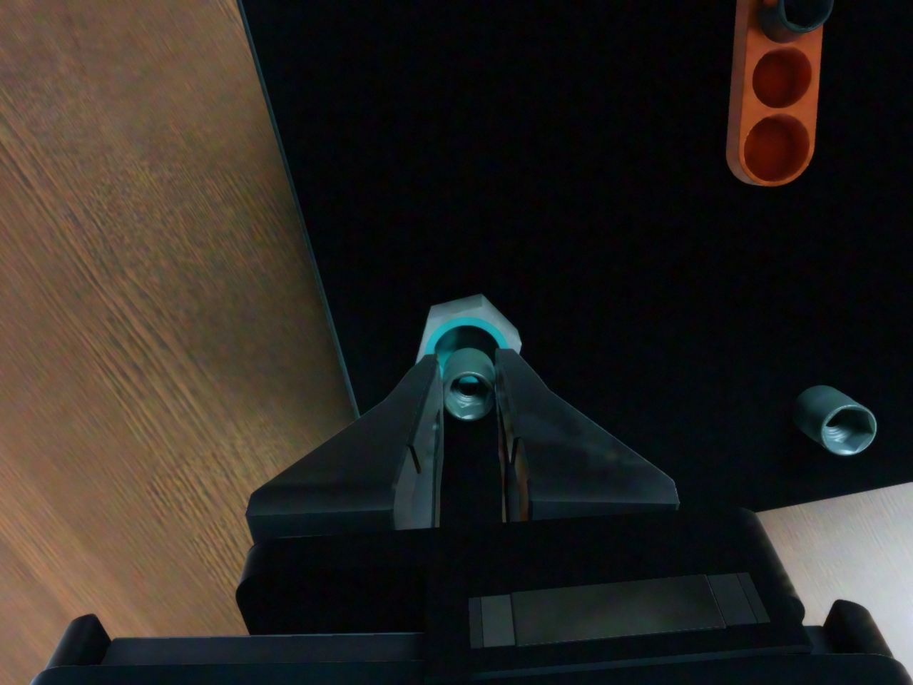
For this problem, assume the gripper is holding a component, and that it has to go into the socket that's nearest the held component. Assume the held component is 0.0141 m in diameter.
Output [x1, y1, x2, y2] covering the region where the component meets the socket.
[390, 300, 530, 440]
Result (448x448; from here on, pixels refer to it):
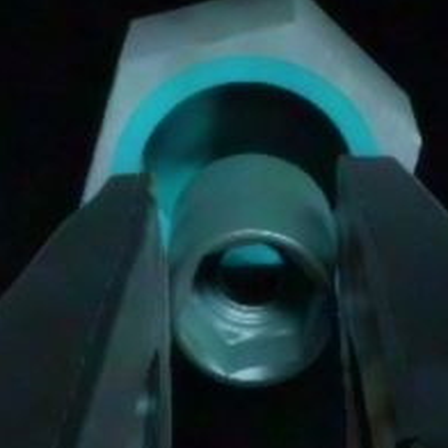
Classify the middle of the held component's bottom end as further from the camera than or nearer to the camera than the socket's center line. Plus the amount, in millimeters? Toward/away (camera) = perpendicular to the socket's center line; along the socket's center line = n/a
3 mm further
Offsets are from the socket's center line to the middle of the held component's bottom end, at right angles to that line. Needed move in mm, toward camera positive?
3 mm
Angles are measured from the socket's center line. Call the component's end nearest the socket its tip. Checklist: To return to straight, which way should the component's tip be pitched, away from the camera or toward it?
The tip should be pitched 3° away from the camera.
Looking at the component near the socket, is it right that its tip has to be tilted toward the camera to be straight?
No
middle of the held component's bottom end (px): x=251, y=229
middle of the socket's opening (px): x=246, y=188
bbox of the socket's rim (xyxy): [135, 81, 357, 293]
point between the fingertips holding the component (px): x=251, y=239
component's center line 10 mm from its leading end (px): x=251, y=270
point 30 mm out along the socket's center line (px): x=243, y=301
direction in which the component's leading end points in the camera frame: [0.02, -0.29, 0.96]
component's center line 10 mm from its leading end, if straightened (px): x=250, y=265
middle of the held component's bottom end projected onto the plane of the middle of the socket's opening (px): x=251, y=224
